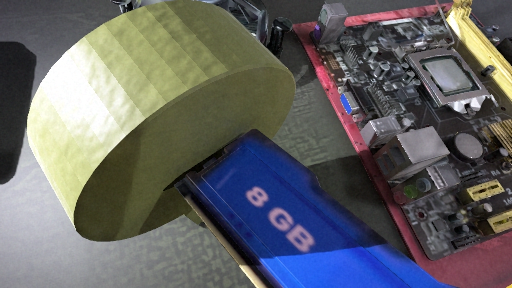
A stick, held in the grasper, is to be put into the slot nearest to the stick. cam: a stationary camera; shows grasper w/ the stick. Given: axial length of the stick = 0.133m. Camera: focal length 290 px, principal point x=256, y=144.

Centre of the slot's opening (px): x=205, y=162
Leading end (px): x=216, y=157
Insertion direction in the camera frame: [-0.63, -0.72, 0.29]
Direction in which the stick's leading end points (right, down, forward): [-0.65, -0.53, 0.54]
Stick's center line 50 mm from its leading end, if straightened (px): x=320, y=286
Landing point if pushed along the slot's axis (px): x=211, y=151
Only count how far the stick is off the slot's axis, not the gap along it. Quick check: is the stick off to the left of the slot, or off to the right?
It's off to the right.
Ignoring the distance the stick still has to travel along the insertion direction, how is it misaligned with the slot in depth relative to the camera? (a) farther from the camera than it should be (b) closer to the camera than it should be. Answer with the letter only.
b
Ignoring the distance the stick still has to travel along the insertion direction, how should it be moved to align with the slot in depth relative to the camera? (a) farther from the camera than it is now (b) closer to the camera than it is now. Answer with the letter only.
a
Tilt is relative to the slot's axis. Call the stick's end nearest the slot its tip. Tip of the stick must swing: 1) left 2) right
2
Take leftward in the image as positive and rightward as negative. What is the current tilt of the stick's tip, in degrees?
5.3°
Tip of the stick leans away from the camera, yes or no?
Yes
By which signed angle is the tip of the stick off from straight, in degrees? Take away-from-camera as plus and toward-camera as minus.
+17.0°
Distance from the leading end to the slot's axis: 0.0063 m
